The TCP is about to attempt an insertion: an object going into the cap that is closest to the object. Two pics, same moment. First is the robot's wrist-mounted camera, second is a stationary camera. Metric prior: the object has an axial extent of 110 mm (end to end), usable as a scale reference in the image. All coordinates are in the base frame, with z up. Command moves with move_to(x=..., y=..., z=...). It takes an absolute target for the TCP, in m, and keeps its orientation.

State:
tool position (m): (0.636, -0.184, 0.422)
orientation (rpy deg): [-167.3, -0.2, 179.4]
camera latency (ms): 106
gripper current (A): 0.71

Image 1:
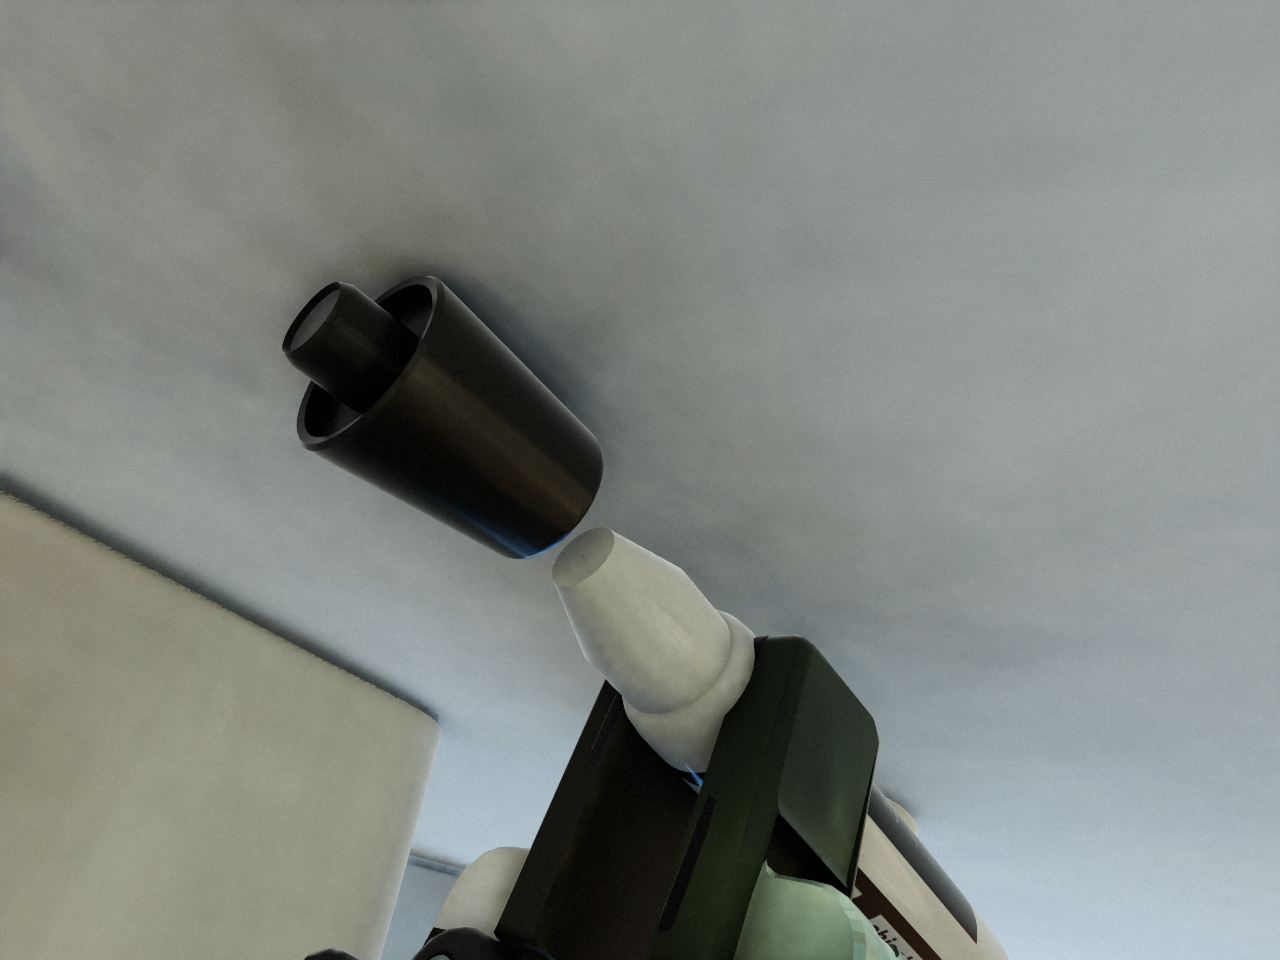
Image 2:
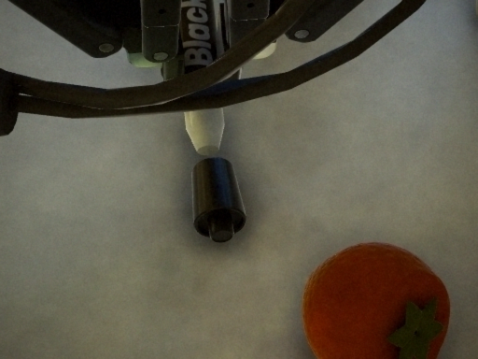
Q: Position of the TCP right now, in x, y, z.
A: (0.636, -0.184, 0.422)
